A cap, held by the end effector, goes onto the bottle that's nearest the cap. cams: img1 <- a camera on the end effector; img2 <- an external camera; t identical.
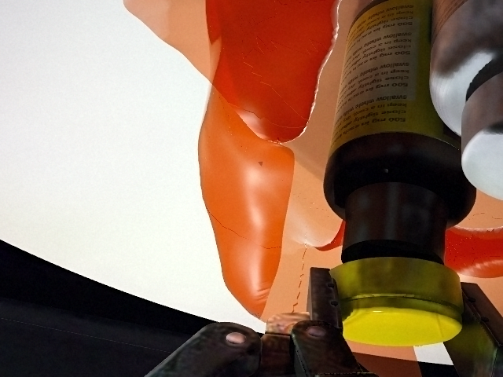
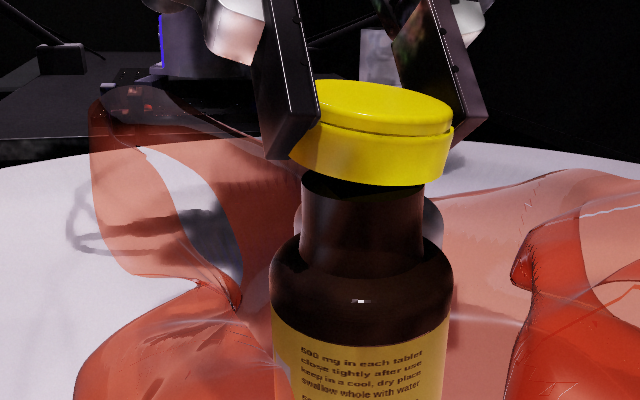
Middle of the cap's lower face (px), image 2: (363, 155)
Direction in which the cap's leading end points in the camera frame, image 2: [-0.13, 0.91, 0.39]
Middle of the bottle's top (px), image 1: (391, 263)
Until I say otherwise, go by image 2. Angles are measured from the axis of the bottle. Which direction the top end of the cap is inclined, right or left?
It is inclined to the right.
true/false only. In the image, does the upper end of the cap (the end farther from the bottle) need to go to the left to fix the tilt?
true
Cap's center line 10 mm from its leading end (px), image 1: (391, 313)
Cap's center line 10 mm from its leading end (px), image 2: (369, 116)
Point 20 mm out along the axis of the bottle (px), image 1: (386, 325)
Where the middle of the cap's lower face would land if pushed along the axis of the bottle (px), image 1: (392, 263)
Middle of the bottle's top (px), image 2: (362, 178)
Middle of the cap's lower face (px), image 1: (390, 281)
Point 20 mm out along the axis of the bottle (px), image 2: (365, 100)
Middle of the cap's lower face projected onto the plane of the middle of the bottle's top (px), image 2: (362, 178)
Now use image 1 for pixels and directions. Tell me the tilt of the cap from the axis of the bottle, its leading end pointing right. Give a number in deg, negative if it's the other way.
-6
